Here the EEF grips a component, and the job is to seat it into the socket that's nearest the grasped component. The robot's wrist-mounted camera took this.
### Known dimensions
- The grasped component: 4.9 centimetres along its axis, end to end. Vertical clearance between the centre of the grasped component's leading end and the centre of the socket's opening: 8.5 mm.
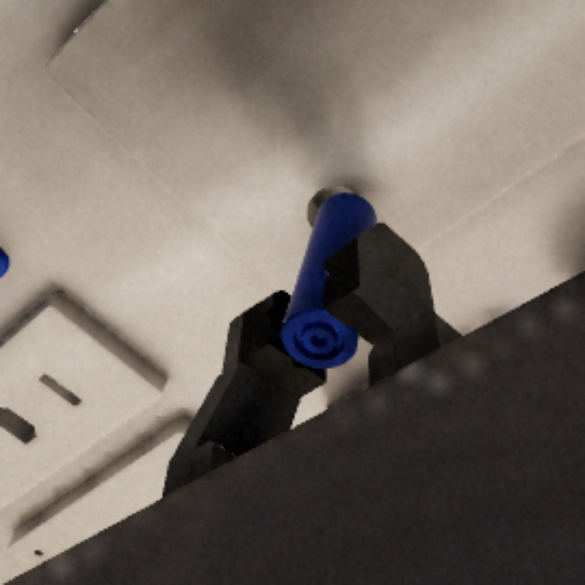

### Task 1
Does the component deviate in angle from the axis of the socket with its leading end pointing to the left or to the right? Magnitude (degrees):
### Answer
5° right
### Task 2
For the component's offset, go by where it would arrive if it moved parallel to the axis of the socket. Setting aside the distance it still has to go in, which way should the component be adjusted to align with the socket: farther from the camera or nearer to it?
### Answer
Farther
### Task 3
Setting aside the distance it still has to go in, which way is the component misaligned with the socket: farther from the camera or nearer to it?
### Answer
Nearer
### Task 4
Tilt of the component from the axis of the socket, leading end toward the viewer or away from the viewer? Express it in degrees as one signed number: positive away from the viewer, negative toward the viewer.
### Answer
-3
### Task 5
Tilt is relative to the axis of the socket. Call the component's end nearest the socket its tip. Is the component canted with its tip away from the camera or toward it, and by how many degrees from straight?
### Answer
Tip toward the camera, 3°
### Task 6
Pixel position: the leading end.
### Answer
(347, 218)
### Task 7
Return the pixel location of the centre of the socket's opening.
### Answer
(336, 213)
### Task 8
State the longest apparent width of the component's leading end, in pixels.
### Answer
60
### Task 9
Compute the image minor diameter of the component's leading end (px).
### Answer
51
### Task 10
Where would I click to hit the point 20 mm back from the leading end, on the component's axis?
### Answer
(337, 260)
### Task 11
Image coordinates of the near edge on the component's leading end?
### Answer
(349, 192)
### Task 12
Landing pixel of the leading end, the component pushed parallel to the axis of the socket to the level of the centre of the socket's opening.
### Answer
(348, 203)
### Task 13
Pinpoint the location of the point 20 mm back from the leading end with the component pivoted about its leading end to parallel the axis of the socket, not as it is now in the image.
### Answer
(344, 257)
